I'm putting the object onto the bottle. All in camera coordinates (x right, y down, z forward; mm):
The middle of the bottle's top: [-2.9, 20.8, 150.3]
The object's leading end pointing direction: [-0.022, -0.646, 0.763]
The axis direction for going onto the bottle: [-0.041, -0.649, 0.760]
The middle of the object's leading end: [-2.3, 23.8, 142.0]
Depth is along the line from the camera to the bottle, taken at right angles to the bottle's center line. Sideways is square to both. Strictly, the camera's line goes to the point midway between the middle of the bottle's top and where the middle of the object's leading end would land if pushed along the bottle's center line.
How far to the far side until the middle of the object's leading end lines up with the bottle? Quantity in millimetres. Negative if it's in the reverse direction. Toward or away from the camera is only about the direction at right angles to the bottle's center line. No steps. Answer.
3.1
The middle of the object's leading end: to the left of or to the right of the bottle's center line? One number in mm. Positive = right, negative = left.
0.3
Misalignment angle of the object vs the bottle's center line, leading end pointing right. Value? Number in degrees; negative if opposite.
1
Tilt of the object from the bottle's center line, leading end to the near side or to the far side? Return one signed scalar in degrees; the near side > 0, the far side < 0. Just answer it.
0
